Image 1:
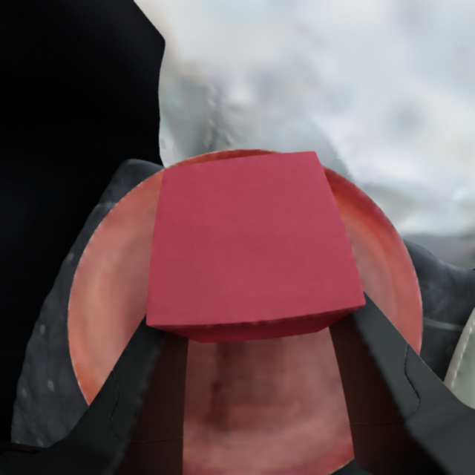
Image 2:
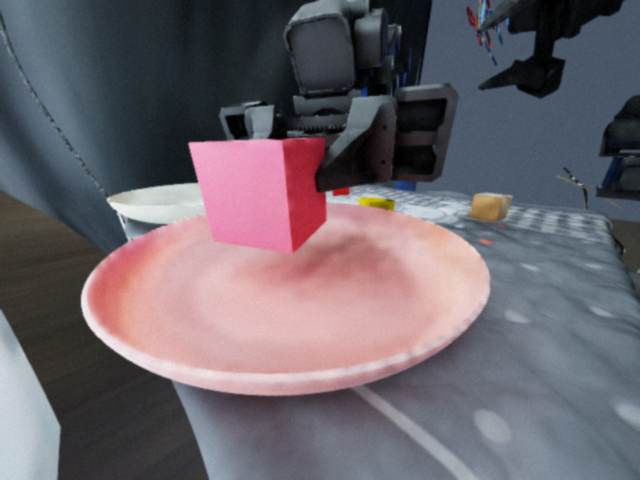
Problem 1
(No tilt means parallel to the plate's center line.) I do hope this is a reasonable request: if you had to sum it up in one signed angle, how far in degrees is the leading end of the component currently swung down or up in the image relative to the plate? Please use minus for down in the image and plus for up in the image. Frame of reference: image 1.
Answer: -4°
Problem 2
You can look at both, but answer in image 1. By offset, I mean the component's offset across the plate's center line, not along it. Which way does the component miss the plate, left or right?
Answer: right
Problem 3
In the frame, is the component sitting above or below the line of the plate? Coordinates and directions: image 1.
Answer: Above
